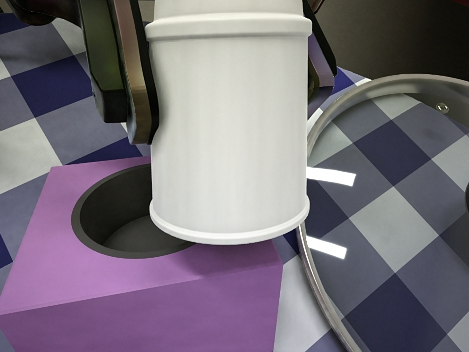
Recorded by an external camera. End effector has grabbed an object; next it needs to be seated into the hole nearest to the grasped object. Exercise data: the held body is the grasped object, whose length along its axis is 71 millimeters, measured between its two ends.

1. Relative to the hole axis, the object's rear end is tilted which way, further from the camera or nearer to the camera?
Further
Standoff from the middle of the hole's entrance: 16.2 mm
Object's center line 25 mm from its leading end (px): (227, 120)
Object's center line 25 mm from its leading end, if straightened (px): (229, 128)
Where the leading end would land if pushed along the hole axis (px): (230, 244)
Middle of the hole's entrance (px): (153, 201)
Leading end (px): (229, 204)
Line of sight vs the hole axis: 53°
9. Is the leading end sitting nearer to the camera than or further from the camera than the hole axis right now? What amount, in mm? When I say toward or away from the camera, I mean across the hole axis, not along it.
26.5 mm nearer
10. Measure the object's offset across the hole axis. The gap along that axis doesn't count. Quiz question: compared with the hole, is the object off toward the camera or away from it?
Toward it
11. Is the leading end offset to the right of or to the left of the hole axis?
Right
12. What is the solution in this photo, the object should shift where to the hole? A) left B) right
A
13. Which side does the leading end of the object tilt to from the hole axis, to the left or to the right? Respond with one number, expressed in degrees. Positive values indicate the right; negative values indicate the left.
-1
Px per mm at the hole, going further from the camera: 1.6
